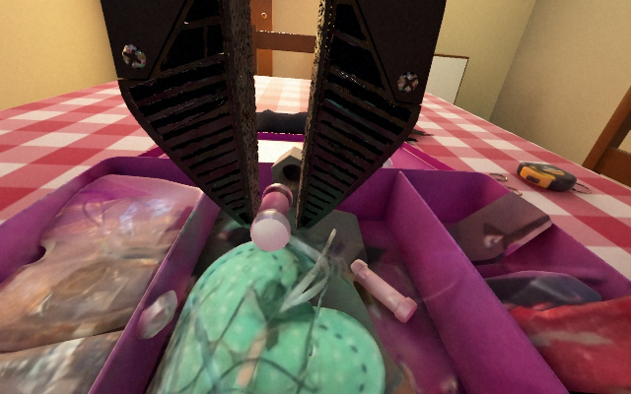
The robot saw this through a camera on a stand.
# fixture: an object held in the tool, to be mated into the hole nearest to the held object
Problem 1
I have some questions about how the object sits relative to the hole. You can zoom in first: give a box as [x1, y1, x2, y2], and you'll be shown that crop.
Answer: [240, 140, 350, 250]
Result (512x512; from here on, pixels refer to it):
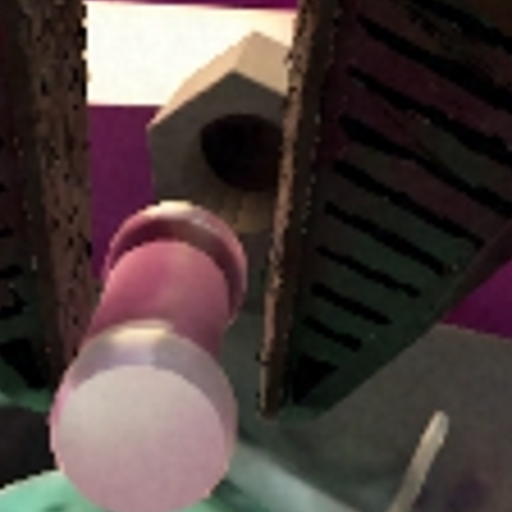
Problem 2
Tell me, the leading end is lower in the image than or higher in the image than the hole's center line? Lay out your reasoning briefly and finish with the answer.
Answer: Leading end at [178, 265], hole at [242, 173]
Gap along the axis ≈ 31.8 mm
Pushed straight in, it lands at [211, 186]
Its miss has a component of 12.6 px toward the bottom of the picture
Scale that way ≈ 8.47 px/mm
Offset = 12.6 / 8.47 = 1.5 mm
Answer: lower
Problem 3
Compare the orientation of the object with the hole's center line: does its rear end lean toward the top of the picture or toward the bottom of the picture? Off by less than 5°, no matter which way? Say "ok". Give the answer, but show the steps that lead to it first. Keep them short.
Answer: Leading end at [178, 265]
30 mm back along its center line: [128, 396]
If it were straight, that would be at [126, 389]
The difference has a component of 7.5 px toward the bottom of the picture
At about 13.4 px/mm, that's 7.5 / 13.4 = 0.6 mm
Its rear end leans asin(0.6 / 30) = 1° that way, so its leading end points toward the top of the picture
Answer: ok
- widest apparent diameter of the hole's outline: 123 px
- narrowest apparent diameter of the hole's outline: 117 px
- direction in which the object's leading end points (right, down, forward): [-0.01, -0.30, 0.95]
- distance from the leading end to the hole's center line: 3.9 mm
